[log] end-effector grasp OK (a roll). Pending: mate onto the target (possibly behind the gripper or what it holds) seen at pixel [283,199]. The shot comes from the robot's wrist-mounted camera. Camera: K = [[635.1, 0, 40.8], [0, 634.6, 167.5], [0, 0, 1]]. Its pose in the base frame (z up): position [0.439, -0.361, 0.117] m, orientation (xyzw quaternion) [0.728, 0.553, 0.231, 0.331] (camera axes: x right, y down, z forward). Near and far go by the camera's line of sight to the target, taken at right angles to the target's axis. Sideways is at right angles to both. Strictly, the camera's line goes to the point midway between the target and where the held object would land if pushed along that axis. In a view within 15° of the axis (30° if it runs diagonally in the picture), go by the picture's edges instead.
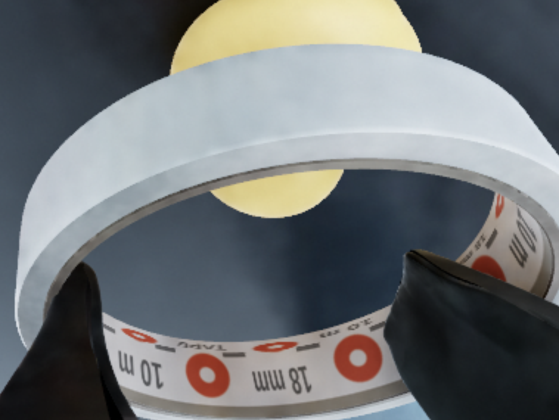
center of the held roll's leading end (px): [260, 239]
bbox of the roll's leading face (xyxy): [22, 37, 540, 354]
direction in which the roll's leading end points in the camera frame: [0.03, -0.72, 0.69]
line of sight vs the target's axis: 53°
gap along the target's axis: 2.5 mm
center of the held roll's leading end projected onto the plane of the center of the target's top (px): [257, 228]
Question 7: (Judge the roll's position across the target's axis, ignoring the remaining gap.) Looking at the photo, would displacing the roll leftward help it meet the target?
No
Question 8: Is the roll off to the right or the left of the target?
It's off to the left.
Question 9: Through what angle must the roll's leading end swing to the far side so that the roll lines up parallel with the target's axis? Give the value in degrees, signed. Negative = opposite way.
-1
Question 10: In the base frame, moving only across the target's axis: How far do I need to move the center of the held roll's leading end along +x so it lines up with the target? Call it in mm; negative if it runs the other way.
-7.8
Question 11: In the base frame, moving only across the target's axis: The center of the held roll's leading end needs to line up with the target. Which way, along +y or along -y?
+y
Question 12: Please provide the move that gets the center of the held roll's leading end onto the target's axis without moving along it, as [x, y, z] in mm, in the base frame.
[-7.8, 4.8, 0.0]
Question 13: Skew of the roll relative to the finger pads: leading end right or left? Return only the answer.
right
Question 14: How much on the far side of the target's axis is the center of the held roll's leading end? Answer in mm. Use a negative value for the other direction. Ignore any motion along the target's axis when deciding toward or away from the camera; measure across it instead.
7.1
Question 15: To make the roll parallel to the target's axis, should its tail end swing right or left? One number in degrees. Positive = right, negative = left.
0
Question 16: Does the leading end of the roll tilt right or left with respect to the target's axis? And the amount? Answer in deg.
0°
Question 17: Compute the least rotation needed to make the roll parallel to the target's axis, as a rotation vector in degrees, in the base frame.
[0, 1, 0]
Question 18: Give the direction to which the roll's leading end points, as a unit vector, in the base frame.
[0.02, 0.00, -1.00]
